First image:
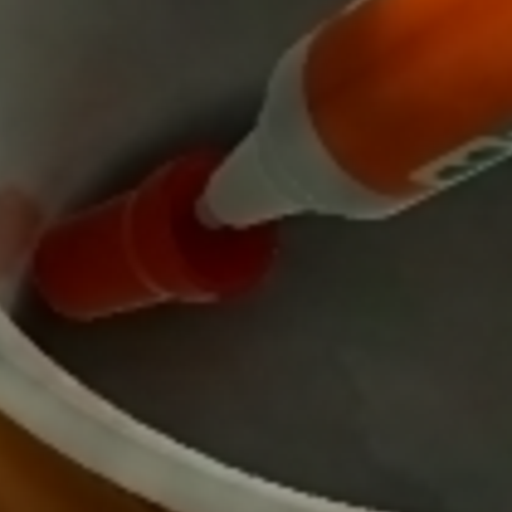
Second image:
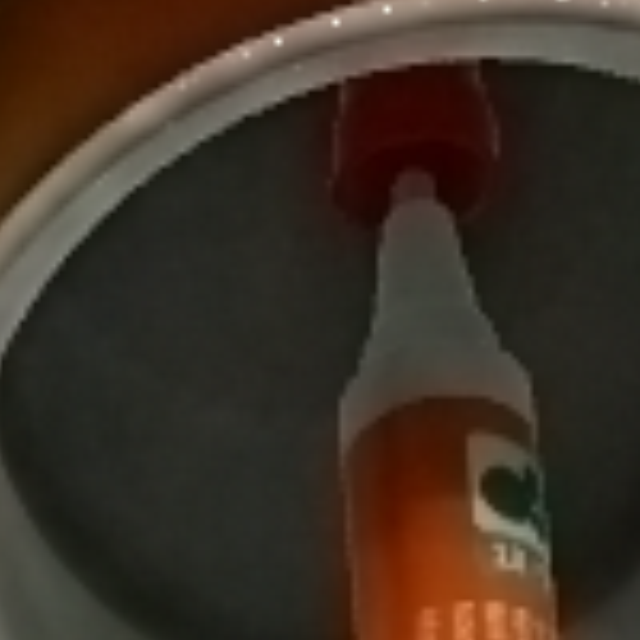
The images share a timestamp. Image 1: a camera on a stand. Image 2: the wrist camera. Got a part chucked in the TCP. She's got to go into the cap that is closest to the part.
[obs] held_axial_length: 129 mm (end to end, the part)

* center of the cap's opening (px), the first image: x=219, y=222
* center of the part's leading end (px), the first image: x=207, y=213
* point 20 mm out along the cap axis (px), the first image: x=357, y=179
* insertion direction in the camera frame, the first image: [-0.57, 0.13, 0.81]
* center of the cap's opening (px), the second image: x=416, y=185
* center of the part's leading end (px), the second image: x=412, y=179
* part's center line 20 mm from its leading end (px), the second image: x=430, y=361
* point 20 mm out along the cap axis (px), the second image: x=428, y=389
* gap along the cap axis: 0.10 cm
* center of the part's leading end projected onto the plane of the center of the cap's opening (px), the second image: x=412, y=169
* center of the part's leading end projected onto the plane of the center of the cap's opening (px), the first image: x=202, y=215
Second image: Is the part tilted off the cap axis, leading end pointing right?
no
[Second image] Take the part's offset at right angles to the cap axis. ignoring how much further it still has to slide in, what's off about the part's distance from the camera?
it's too close
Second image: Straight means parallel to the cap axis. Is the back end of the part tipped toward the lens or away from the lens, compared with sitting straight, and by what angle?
Toward the lens, 10°
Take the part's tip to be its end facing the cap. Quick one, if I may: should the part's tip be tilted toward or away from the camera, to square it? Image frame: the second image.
Toward
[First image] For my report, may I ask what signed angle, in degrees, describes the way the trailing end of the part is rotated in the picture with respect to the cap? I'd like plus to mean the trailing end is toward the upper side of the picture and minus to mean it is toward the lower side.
+8°
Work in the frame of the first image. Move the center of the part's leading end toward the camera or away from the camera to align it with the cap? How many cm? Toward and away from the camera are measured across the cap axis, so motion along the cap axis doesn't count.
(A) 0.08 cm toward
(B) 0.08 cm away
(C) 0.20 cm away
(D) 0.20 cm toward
C
